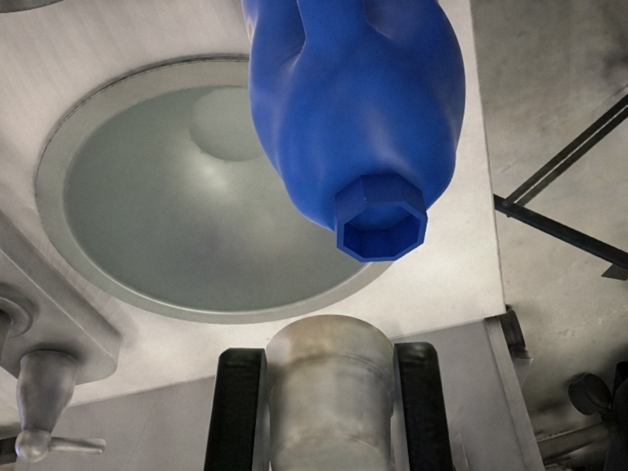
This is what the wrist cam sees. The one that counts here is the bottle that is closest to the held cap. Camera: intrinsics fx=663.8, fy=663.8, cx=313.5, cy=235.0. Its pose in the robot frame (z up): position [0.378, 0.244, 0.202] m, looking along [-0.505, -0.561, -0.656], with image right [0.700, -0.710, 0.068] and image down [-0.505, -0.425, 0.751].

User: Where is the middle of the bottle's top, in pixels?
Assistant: (381, 233)
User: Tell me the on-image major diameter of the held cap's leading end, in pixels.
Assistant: 133 px
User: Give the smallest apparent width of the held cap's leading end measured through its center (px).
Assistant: 93 px
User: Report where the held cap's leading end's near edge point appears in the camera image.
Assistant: (321, 312)
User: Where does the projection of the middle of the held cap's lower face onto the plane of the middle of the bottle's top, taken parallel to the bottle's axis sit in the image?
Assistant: (319, 255)
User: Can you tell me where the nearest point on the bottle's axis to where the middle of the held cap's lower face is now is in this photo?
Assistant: (401, 340)
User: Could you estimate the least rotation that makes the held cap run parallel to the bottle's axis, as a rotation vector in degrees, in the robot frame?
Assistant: [13, -6, 0]
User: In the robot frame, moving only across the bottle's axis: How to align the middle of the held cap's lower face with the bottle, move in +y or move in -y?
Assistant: -y
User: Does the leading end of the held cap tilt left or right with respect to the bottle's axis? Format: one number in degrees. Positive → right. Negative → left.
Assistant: 3
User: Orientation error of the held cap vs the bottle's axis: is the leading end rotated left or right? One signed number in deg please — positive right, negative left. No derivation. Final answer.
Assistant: 3
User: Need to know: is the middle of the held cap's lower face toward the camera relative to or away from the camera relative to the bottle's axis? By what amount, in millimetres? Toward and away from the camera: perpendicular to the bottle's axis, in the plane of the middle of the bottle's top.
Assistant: Away, 4 mm
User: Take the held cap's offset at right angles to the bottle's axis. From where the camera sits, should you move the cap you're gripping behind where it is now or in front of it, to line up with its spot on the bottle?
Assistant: In front
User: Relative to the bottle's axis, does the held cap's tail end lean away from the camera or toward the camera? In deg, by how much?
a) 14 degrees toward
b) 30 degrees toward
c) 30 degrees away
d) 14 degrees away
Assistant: a
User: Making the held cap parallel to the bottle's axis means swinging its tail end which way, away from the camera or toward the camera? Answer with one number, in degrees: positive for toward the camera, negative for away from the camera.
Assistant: -14
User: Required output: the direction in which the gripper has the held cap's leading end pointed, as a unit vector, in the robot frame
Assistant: [-0.10, -0.22, -0.97]
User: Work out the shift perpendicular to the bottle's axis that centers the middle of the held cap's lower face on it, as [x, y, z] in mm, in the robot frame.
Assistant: [13.3, -5.0, 0.0]
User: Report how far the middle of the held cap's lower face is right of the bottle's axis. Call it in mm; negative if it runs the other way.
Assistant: -14
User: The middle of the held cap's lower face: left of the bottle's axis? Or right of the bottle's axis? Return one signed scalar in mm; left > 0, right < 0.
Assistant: 14
